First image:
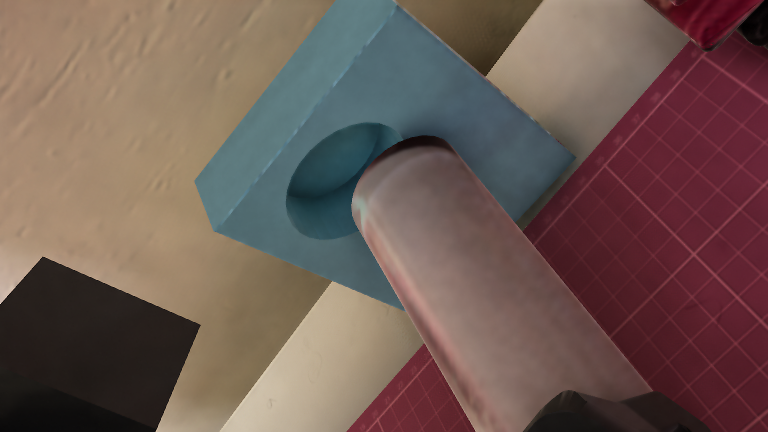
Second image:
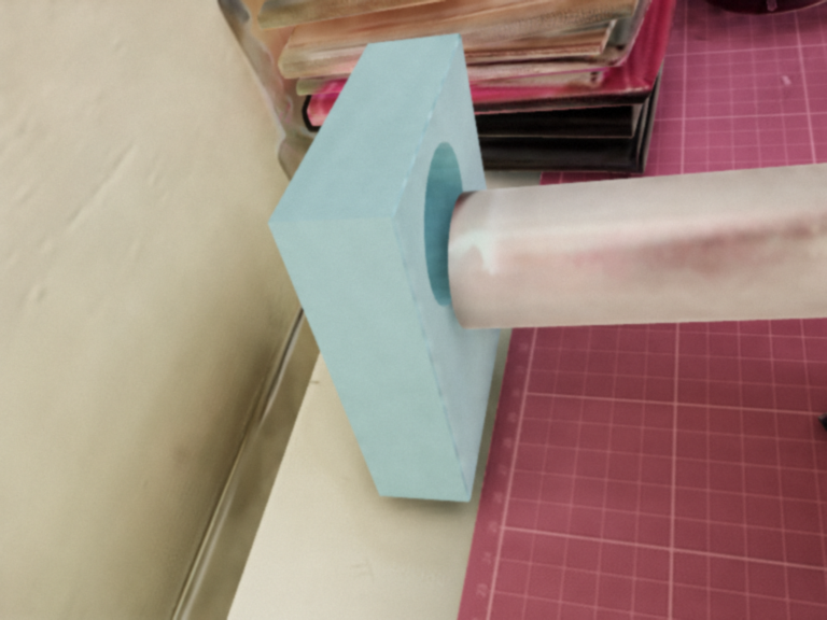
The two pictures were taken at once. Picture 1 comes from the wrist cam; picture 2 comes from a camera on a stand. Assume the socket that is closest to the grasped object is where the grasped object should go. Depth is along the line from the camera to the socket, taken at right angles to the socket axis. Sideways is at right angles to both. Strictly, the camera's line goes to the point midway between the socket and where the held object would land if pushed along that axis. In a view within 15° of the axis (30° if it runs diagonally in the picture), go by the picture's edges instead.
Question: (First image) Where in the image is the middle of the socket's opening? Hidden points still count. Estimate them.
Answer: (348, 183)
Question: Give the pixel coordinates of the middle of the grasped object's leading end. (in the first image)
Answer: (405, 188)
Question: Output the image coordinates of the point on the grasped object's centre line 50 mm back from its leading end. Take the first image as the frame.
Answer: (469, 279)
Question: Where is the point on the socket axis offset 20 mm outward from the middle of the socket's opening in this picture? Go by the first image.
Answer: (371, 218)
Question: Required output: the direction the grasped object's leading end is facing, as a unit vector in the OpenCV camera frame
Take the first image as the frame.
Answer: [-0.36, -0.58, 0.73]
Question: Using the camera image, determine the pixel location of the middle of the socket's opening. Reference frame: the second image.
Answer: (446, 223)
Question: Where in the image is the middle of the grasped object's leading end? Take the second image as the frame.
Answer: (466, 259)
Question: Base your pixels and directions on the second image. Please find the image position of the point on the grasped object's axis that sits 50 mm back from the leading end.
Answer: (640, 249)
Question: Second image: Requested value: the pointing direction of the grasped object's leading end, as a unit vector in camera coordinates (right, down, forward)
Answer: [-0.95, 0.03, 0.32]
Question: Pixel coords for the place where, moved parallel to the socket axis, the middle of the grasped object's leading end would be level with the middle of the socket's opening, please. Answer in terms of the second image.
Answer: (463, 259)
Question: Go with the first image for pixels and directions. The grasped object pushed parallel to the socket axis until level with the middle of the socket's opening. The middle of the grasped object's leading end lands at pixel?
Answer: (404, 186)
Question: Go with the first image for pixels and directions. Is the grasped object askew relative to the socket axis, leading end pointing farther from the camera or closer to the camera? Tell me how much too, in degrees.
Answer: farther, 2°
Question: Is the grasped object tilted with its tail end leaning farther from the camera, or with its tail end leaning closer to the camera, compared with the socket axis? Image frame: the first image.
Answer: closer
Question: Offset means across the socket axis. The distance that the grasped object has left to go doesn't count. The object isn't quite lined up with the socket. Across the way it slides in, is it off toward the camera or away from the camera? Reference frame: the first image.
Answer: away
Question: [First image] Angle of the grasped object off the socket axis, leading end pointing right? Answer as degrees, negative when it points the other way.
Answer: 1
